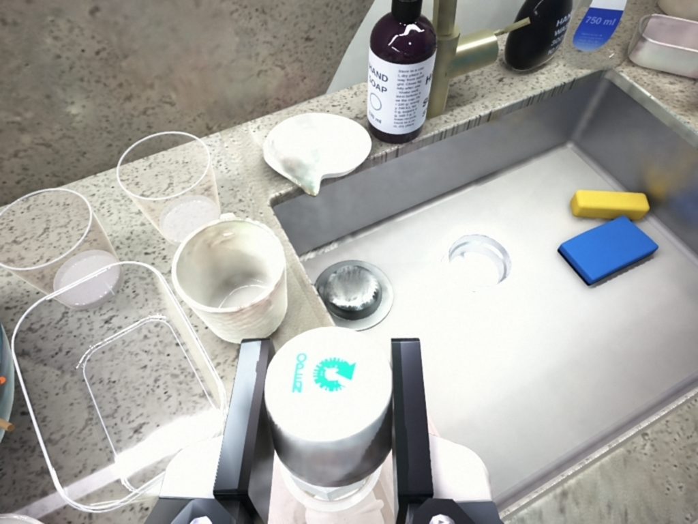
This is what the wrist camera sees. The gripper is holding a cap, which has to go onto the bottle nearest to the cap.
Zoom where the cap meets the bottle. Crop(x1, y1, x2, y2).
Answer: crop(230, 324, 430, 524)
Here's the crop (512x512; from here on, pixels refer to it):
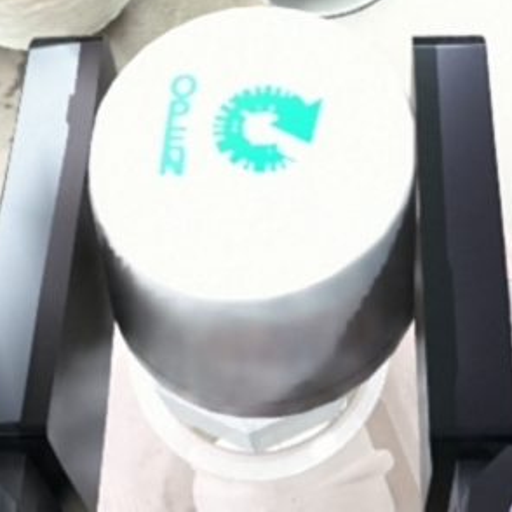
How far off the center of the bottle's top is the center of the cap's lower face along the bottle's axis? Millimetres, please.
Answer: Can't tell exactly when looking along the axis: about 5 to 20 mm. A look from the side would help.
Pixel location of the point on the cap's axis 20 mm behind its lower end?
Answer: (255, 157)
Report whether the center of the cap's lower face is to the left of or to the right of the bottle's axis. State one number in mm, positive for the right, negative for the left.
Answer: +1.9
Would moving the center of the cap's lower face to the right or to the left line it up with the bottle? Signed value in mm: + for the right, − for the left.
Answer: -1.9
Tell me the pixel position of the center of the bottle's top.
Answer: (251, 293)
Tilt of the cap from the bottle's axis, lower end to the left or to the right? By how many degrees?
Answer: right, 1°
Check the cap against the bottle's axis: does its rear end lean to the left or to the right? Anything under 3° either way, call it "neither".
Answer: neither
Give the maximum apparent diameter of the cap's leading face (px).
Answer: 320 px
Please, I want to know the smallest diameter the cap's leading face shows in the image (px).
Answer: 300 px
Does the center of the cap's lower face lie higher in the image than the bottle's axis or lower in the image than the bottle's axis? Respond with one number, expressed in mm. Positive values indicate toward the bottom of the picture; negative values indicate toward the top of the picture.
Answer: -2.1
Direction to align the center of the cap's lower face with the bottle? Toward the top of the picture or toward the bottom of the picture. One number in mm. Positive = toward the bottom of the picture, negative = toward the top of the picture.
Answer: +2.1
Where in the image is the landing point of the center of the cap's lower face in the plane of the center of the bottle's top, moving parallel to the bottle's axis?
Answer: (269, 274)
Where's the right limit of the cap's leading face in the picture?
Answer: (426, 253)
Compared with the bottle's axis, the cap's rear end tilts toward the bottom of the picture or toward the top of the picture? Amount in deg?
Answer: up, 12°
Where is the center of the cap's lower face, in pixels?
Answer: (267, 255)
